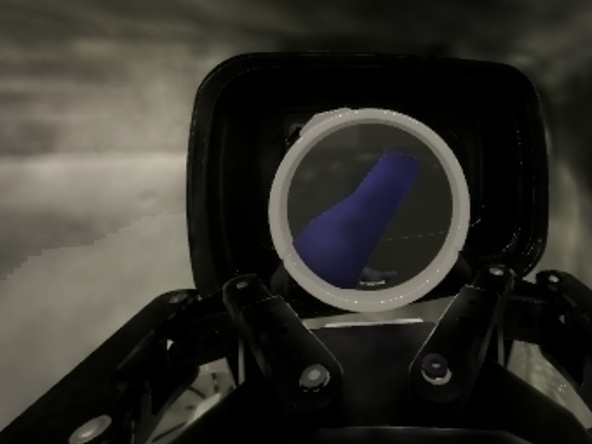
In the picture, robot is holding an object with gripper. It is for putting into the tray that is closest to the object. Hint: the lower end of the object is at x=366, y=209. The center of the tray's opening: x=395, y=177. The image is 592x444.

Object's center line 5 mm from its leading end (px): x=366, y=211
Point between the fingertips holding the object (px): x=370, y=250
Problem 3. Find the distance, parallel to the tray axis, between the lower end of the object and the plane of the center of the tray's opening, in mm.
Can't tell exactly at this size: about 20 to 39 mm. A closer look would help.
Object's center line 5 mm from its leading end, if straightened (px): x=368, y=211
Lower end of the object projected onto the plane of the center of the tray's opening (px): x=356, y=196
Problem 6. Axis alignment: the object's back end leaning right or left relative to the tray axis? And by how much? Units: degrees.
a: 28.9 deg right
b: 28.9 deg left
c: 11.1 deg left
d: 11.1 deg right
c
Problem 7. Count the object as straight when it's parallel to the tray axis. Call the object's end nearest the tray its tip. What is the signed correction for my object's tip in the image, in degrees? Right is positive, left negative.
-11.1°
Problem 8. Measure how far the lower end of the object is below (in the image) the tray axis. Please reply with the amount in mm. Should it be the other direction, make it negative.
11.1
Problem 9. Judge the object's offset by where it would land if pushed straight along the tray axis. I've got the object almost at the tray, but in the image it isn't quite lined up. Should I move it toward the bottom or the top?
top
